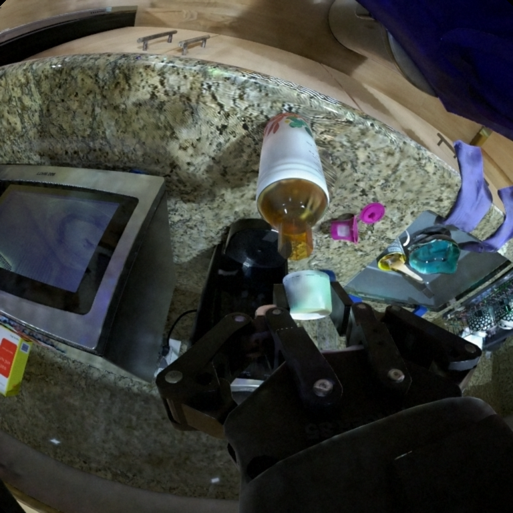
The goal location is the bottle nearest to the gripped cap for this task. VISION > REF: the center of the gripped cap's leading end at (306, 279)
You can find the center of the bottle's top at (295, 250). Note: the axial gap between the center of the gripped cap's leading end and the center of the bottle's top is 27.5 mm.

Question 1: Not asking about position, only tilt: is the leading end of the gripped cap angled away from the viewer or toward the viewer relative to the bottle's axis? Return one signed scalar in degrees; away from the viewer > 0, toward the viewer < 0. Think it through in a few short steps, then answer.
If it were straight, the gripped cap would be seen about 59° from end-on
It's seen about 67° from end-on
Its back end leans 67 - 59 = 8° away from the viewer, so its leading end points toward the viewer
Final answer: -8
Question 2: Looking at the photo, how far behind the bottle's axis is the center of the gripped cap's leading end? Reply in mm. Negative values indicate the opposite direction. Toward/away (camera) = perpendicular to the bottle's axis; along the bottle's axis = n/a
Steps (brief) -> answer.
Leading end at (306, 279), bottle at (295, 250)
Gap along the axis ≈ 27.5 mm
Pushed straight on, it lands at (304, 247)
Its miss has a component of 2.6 px toward the viewer
Scale that way ≈ 0.82 px/mm
Offset = 2.6 / 0.82 = 3.2 mm
Final answer: -3.2
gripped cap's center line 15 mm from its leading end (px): (306, 300)
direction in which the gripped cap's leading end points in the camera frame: [0.04, -0.88, 0.47]
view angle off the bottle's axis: 52°
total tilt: 8°
